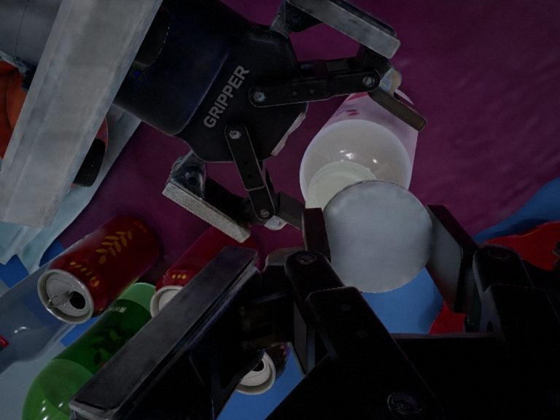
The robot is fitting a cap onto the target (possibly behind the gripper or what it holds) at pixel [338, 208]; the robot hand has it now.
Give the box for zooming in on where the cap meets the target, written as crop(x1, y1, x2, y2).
crop(250, 40, 550, 340)
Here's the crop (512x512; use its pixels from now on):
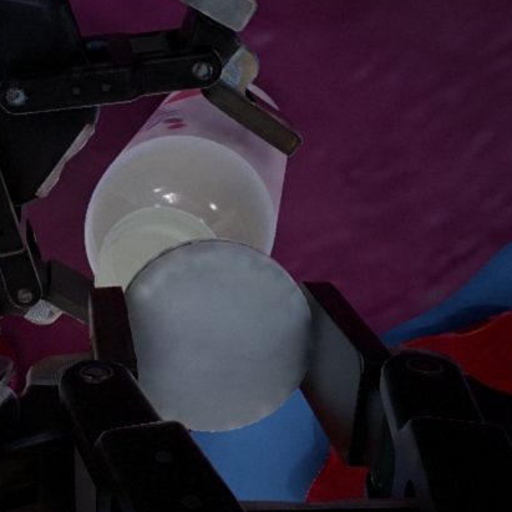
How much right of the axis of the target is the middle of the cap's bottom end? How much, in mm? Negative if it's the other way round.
16.0
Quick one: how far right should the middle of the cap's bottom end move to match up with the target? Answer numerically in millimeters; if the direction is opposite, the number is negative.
-16.0
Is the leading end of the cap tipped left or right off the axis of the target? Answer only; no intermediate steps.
Left
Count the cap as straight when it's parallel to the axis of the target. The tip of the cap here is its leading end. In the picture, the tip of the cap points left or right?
left
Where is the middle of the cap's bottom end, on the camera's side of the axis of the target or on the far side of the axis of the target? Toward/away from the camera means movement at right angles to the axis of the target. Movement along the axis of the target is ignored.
Camera's side
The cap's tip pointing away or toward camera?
away
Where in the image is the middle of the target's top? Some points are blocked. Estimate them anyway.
[151, 288]
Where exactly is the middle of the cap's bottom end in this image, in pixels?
[207, 326]
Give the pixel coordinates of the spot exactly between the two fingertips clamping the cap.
[205, 323]
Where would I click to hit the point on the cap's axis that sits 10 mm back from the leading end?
[214, 343]
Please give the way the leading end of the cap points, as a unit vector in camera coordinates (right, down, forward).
[0.04, -0.30, 0.95]
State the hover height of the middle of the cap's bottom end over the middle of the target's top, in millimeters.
61.8
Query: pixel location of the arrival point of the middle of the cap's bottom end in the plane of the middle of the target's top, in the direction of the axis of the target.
[231, 229]
